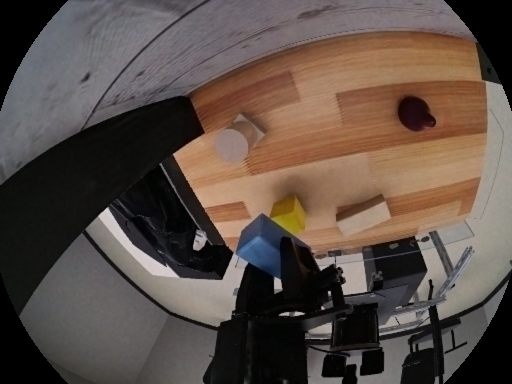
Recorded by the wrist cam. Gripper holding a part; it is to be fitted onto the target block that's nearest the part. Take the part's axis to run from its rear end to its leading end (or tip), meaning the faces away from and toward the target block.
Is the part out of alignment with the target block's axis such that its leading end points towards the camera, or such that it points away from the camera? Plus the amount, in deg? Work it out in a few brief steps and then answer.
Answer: If it were straight, the part would be seen about 49° from end-on
It's seen about 45° from end-on
Its rear end leans 49 - 45 = 4° towards the camera, so its leading end points away from the camera
So: Away, 4 deg
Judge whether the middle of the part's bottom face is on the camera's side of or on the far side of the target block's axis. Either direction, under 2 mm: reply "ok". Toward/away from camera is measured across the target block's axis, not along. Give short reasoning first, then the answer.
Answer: Leading end at (277, 239), target block at (286, 225)
Gap along the axis ≈ 32.7 mm
Pushed straight on, it lands at (282, 215)
Its miss has a component of 8.7 px towards the camera
Scale that way ≈ 0.7 px/mm
Offset = 8.7 / 0.7 = 12.4 mm
So: Camera's side
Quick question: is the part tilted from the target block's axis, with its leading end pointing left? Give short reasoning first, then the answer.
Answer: Leading end at (277, 239)
20 mm back along its center line: (276, 256)
If it were straight, that would be at (273, 257)
The difference has a component of 3.2 px right
At about 1.22 px/mm, that's 3.2 / 1.22 = 2.6 mm
Its rear end leans asin(2.6 / 20) = 7° that way, so its leading end points left
So: Yes
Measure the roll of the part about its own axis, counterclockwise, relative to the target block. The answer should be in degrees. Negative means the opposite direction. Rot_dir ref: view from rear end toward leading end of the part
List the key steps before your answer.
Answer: Across its leading end, its midline runs from (250, 221) to (300, 254)
Matched to the target block, that would run from (260, 215) to (291, 258)
So it's rolled about 19° counterclockwise
So: +19
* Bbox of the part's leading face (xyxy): [240, 211, 311, 261]
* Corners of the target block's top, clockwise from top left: (268, 219), (293, 211), (304, 231), (281, 237)
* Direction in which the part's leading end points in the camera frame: [0.12, -0.51, 0.85]
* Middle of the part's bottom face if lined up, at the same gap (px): (282, 249)
